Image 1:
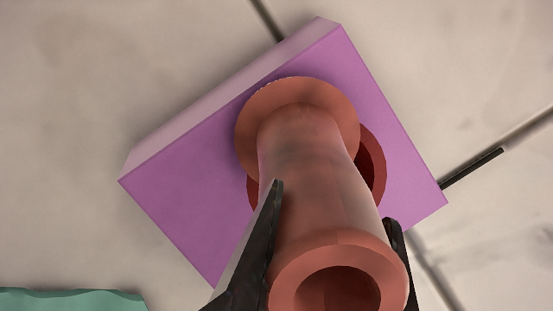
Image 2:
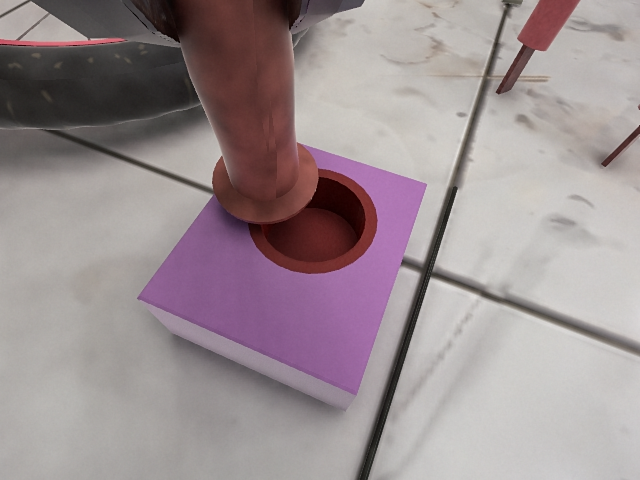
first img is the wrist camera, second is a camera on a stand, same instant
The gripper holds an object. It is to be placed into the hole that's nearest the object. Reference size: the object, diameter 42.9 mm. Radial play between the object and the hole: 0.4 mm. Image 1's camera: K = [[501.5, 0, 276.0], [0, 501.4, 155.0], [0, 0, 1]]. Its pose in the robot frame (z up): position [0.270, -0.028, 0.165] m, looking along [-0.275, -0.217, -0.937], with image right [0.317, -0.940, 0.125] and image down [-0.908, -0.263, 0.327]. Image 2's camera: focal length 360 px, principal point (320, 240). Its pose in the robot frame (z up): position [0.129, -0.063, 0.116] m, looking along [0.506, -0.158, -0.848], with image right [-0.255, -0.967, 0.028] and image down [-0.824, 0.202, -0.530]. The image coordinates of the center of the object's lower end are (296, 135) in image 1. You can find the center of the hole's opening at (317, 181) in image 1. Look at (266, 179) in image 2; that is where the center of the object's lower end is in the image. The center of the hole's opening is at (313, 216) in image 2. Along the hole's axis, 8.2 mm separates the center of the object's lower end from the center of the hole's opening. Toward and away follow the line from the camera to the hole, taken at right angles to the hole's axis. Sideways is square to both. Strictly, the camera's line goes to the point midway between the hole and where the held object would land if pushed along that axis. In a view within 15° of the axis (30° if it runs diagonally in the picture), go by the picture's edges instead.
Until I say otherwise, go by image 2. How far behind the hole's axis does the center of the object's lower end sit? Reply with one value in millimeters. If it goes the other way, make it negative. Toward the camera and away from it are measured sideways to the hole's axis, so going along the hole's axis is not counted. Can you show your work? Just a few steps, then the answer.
Image 2: leading end at (266, 179), hole at (313, 216)
Image 1: leading end at (296, 135), hole at (317, 181)
Let g be the gap along the axis, d the offset away from image 2's camera, and s the offset to the right in image 2
s ≈ -18.3 mm
In image 2 it looks 14.5 mm out along the axis: 0.58 g + 0.81 d + 0.08 s = 14.5
In image 1 it looks -17.3 mm out along the axis: 0.42 g - 0.51 d + 0.74 s = -17.3
Solving: g = 8.0 mm, d = 14.0 mm
Answer: 14.0
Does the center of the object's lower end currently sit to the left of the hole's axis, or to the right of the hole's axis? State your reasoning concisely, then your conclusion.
Leading end at (266, 179), hole at (313, 216)
Gap along the axis ≈ 8.2 mm
Pushed straight in, it lands at (268, 192)
Its miss has a component of 43.0 px to the left
Scale that way ≈ 2.36 px/mm
Offset = 43.0 / 2.36 = 18.2 mm
Answer: left
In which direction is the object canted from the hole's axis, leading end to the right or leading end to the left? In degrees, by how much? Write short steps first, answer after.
Leading end at (266, 179)
50 mm back along its center line: (245, 78)
If it were straight, that would be at (250, 67)
The difference has a component of 5.0 px to the left
At about 3.44 px/mm, that's 5.0 / 3.44 = 1.5 mm
Its tail end leans asin(1.5 / 50) = 2° that way, so its leading end points to the right
Answer: right, 2°
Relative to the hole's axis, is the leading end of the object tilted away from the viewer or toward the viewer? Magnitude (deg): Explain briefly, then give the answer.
If it were straight, the object would be seen about 42° from end-on
It's seen about 36° from end-on
Its tail end leans 42 - 36 = 6° toward the viewer, so its leading end points away from the viewer
Answer: away, 6°
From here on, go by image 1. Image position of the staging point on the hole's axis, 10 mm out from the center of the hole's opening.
(323, 191)
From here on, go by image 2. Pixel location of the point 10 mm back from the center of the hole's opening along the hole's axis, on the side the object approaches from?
(313, 201)
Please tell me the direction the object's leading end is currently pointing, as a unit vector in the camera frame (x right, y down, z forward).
[-0.01, 0.44, 0.90]
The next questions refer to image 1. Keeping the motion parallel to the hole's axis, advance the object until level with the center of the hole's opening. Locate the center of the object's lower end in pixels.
(293, 128)
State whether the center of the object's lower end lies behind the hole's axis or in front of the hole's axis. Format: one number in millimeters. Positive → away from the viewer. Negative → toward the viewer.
-22.9
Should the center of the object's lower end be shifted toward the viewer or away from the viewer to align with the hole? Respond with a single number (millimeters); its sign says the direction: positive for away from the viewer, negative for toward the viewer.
22.9
